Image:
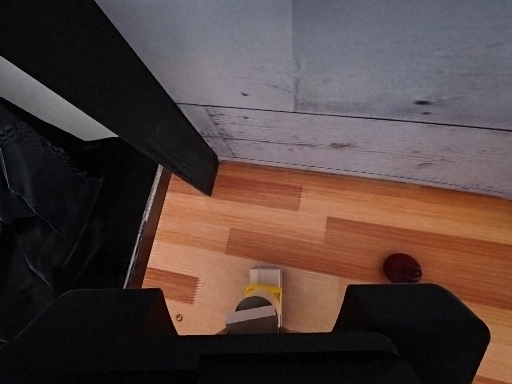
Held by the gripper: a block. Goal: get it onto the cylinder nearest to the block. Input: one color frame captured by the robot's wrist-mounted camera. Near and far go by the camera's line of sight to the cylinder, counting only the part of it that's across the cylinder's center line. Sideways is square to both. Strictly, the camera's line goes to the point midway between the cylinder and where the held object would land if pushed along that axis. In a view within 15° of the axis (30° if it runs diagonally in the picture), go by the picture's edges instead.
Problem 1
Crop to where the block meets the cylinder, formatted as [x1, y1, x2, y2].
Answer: [190, 244, 330, 384]
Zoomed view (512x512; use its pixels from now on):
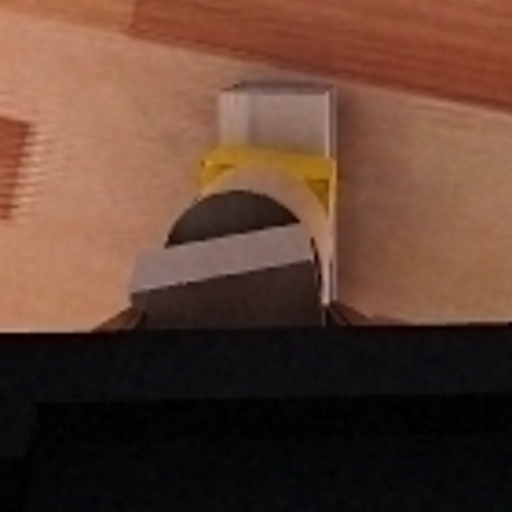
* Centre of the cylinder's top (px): (239, 278)
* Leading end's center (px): (235, 323)
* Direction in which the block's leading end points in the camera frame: [-0.02, 0.06, 1.00]
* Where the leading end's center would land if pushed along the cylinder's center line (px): (242, 308)

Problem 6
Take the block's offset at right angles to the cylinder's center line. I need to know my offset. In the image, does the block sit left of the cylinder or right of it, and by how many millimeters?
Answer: Right of it, 2.7 mm

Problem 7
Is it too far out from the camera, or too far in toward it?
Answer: Too far out from the camera, 4.1 mm.

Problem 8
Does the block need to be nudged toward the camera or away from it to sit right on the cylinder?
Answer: Toward it

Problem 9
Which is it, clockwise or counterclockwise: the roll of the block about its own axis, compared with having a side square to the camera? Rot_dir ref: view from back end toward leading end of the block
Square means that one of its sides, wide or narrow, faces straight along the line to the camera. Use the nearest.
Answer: Counterclockwise
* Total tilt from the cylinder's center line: 13°
